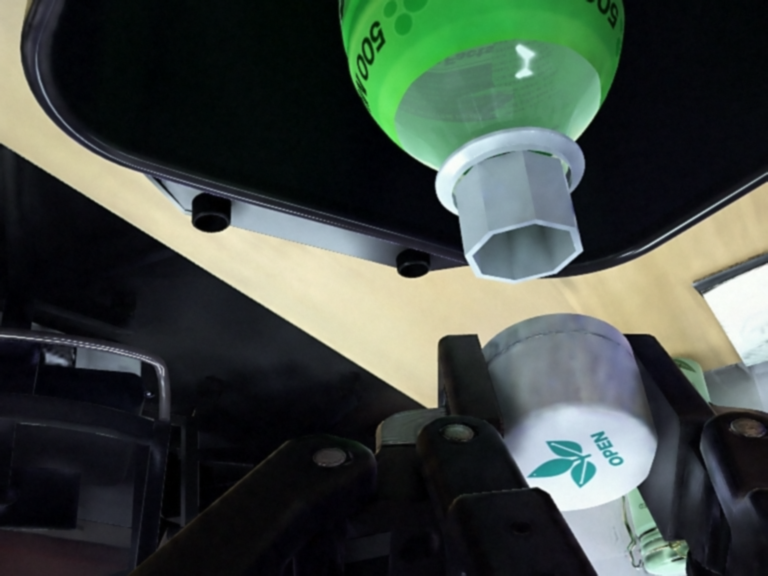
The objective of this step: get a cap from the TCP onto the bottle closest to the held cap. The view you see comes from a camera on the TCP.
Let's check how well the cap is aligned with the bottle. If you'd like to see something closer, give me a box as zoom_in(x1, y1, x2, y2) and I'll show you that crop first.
zoom_in(320, 140, 750, 570)
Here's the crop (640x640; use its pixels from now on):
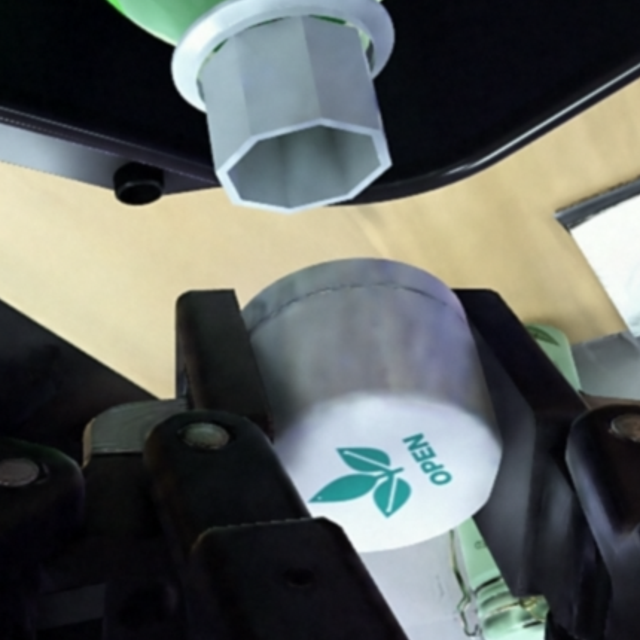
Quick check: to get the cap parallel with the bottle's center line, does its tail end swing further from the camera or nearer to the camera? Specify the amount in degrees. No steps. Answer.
further, 19°
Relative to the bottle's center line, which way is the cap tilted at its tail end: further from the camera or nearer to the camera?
nearer
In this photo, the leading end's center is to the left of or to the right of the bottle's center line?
right
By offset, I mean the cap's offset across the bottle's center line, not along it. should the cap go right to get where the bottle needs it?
no
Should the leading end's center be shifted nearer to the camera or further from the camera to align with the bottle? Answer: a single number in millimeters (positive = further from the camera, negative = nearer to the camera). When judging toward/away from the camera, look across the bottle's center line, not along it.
5.0
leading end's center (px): (344, 343)
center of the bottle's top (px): (303, 169)
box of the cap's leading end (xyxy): [225, 255, 466, 420]
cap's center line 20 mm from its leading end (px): (371, 474)
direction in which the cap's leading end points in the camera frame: [-0.01, -0.66, 0.75]
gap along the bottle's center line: 28.5 mm
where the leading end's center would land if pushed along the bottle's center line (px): (306, 149)
